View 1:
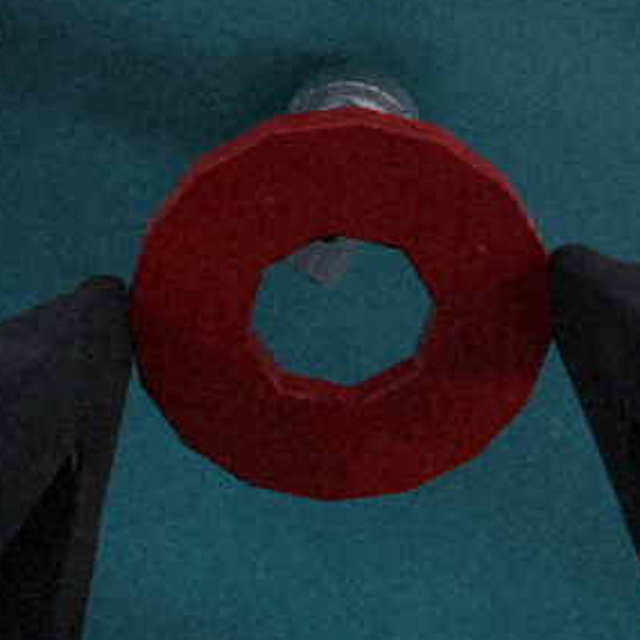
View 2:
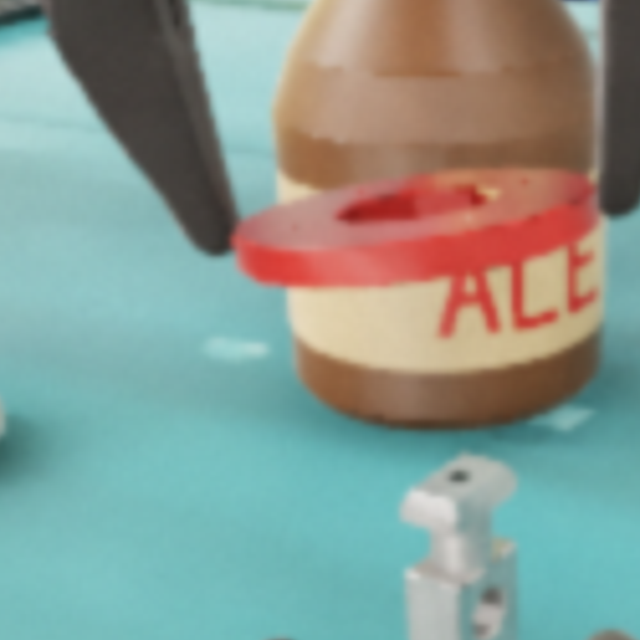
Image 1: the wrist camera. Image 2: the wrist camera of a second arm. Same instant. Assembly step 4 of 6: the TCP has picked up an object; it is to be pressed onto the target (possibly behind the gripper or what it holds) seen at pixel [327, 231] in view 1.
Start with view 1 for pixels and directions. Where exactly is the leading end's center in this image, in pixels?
(339, 301)
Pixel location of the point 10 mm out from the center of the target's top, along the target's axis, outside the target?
(321, 256)
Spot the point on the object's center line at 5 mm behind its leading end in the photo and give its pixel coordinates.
(341, 323)
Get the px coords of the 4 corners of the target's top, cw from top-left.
(328, 172), (382, 203), (326, 289), (274, 258)
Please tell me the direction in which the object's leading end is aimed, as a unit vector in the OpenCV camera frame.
[-0.02, -0.41, 0.91]
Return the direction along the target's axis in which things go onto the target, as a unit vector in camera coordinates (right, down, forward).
[0.08, -0.30, 0.95]
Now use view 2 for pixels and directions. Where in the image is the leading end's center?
(419, 244)
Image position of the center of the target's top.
(459, 476)
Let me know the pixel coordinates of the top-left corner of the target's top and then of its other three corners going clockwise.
(405, 489), (464, 450), (511, 464), (453, 504)
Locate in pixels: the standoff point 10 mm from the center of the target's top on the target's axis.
(456, 408)
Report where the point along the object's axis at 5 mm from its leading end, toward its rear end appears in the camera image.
(413, 202)
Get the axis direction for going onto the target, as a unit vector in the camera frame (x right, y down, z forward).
[0.02, 0.86, 0.50]
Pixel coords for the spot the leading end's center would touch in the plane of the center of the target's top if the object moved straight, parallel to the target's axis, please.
(430, 485)
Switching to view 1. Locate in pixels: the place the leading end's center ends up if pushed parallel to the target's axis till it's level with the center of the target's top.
(356, 212)
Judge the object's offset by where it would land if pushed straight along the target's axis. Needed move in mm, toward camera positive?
-3.2 mm
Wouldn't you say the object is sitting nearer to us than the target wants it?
Yes
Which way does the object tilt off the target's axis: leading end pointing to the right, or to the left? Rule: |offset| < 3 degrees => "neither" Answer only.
left
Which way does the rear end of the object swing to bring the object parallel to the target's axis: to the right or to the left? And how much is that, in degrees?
left, 7 degrees
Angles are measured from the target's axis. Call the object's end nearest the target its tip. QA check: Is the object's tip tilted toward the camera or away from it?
The tip is tilted 5° toward the camera.
